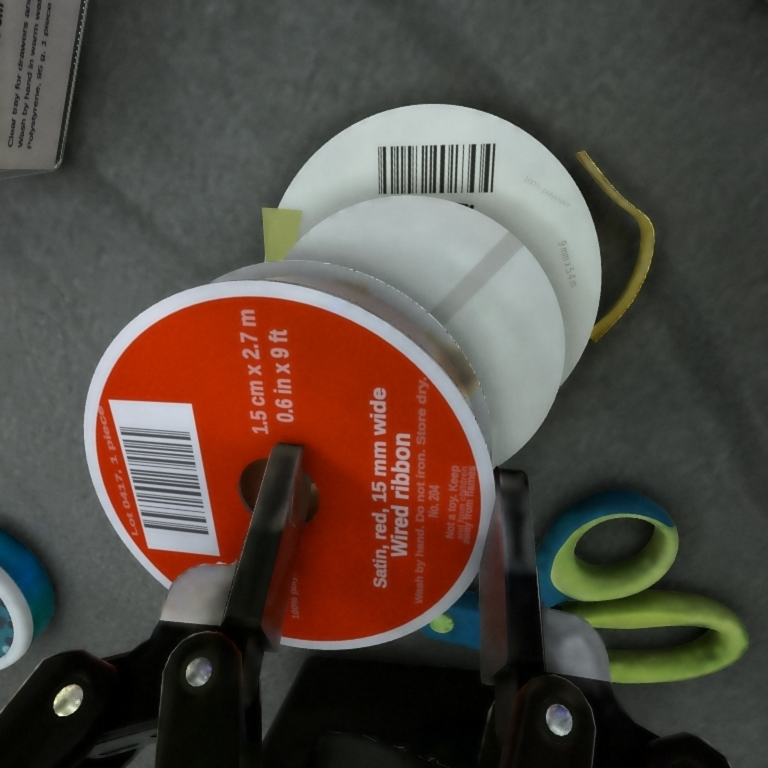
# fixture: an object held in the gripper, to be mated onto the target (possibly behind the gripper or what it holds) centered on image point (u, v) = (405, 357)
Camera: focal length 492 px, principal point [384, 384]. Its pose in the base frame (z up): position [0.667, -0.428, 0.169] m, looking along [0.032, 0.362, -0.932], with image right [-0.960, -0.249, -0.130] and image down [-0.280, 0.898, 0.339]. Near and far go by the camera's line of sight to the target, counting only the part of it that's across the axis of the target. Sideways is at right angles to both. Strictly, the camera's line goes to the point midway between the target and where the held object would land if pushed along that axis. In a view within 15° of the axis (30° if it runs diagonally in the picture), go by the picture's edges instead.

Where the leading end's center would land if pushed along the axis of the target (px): [316, 432]
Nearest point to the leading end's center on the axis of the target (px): [403, 363]
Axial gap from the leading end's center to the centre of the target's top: 6 mm
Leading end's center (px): [311, 441]
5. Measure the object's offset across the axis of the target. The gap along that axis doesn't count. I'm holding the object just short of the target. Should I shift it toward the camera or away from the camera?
I should shift it toward the camera.
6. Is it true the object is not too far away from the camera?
No
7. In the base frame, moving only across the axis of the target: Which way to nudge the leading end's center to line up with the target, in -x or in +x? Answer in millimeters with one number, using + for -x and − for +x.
19
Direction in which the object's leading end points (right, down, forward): [0.18, -0.39, 0.91]
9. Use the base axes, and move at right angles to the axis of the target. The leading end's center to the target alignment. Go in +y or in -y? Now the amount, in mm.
-y, 30 mm
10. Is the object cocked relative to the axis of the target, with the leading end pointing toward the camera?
Yes
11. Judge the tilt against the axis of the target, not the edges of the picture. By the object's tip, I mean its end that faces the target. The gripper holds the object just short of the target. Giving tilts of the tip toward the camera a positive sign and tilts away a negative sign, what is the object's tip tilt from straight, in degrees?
+4°
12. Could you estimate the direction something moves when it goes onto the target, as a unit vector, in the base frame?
[0.00, 0.00, -1.00]
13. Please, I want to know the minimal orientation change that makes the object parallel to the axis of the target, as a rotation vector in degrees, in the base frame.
[4, -2, 0]
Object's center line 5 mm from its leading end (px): [305, 450]
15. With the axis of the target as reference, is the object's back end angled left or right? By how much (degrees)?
Left, 1 deg
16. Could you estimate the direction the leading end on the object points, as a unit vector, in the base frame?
[-0.03, -0.06, -1.00]
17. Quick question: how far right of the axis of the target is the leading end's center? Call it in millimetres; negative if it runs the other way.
-13
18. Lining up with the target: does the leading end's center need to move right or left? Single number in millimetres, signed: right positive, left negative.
13
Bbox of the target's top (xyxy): [258, 197, 563, 489]
